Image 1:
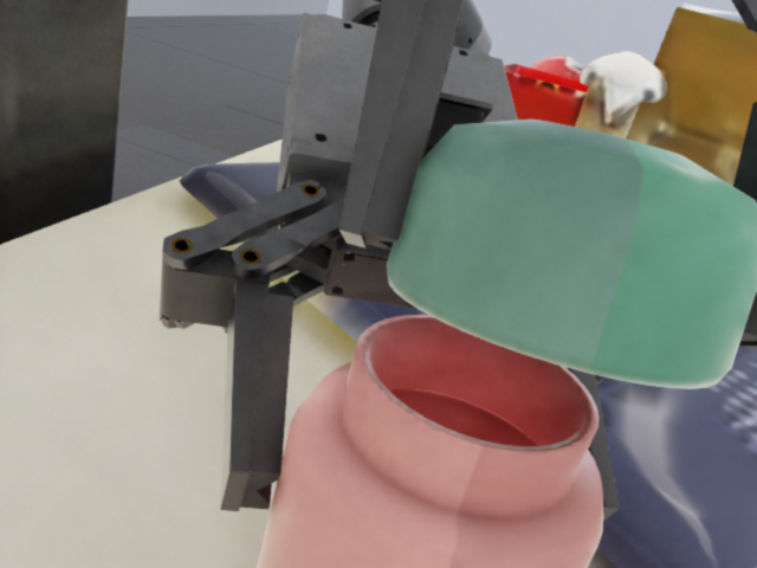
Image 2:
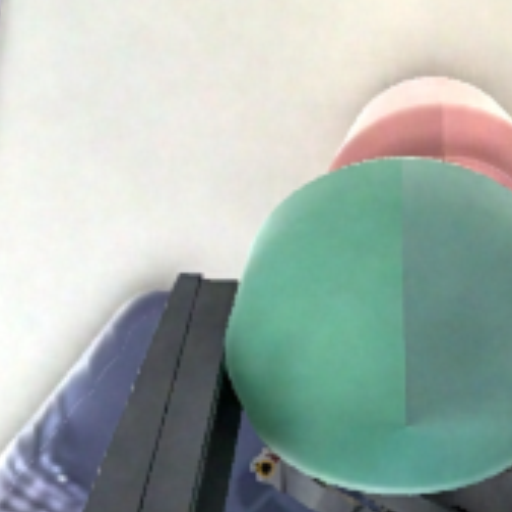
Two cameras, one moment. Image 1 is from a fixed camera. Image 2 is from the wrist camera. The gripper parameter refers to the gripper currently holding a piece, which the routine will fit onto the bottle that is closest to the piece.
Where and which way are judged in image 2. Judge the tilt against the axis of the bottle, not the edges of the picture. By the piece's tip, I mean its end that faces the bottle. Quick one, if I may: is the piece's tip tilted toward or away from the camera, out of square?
Toward
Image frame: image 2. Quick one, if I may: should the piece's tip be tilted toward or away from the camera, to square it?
Away
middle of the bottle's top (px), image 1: (477, 375)
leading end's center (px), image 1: (547, 319)
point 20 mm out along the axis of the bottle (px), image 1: (504, 300)
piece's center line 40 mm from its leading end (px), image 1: (605, 137)
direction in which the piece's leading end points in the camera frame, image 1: [-0.24, 0.94, 0.22]
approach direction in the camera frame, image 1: [-0.24, 0.87, 0.42]
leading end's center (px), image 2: (406, 294)
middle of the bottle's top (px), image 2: (445, 266)
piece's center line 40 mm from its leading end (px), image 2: (407, 422)
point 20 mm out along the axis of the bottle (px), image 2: (449, 297)
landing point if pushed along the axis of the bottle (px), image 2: (407, 266)
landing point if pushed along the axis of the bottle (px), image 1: (520, 387)
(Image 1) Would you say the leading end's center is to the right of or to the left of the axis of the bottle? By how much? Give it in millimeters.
right, 10.0 mm
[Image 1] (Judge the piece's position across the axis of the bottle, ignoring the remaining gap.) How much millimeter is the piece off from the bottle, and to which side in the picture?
10.0 mm to the right
